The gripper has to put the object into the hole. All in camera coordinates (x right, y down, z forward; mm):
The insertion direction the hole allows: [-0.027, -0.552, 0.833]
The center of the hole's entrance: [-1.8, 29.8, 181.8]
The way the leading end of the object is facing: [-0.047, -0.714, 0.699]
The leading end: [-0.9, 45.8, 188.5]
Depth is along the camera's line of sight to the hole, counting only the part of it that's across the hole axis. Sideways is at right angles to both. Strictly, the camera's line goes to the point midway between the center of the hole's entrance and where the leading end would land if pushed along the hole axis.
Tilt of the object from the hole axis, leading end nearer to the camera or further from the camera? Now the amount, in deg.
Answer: 12 deg nearer
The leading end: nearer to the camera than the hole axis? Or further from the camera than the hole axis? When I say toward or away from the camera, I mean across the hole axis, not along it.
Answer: further
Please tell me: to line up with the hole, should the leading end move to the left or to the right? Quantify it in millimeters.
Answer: 0.6 mm left
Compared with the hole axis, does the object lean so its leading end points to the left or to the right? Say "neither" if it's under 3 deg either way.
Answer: neither
